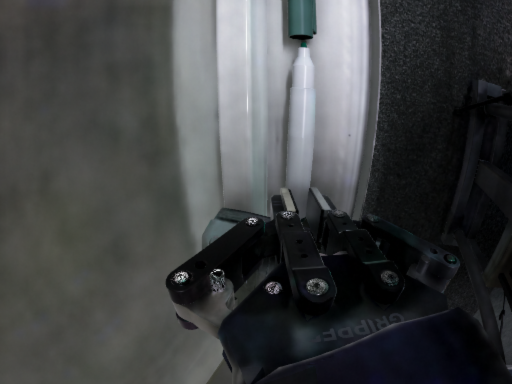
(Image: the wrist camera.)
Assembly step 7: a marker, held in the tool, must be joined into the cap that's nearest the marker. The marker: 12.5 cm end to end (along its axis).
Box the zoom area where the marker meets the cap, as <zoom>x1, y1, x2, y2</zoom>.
<zoom>260, 10, 360, 110</zoom>
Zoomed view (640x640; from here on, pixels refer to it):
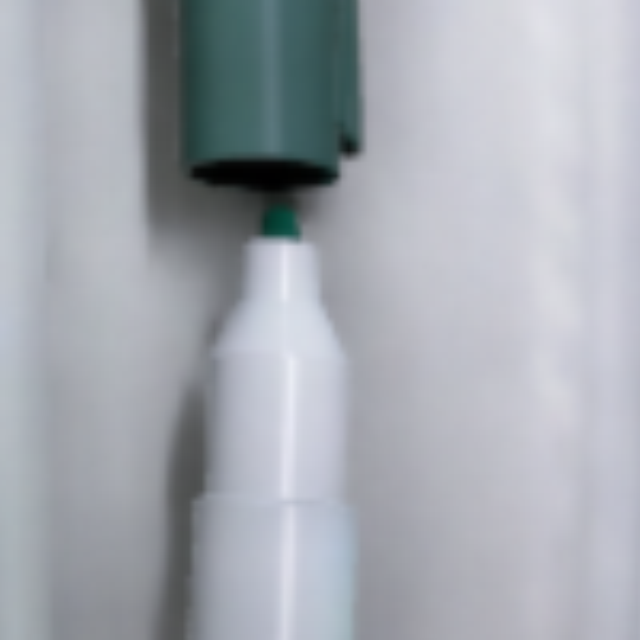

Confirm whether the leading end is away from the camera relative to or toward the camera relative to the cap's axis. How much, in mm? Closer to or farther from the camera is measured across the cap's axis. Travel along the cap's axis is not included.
Unclear from this view: probably between 6.0 mm toward and 6.0 mm away. A closer look or another angle would help.

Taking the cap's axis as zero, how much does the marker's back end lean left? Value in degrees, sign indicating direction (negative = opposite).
0.8
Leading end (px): (280, 207)
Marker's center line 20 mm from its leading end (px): (278, 402)
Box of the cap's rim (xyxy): [188, 158, 331, 189]
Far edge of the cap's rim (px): (260, 189)
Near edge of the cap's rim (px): (259, 158)
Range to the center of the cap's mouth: 15.5 cm
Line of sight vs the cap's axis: 76.6 deg
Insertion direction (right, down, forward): [-0.01, -0.91, -0.42]
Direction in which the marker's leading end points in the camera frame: [0.00, -0.91, -0.41]
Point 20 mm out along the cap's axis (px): (261, 367)
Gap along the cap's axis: 3.6 mm
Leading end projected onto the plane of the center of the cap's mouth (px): (279, 172)
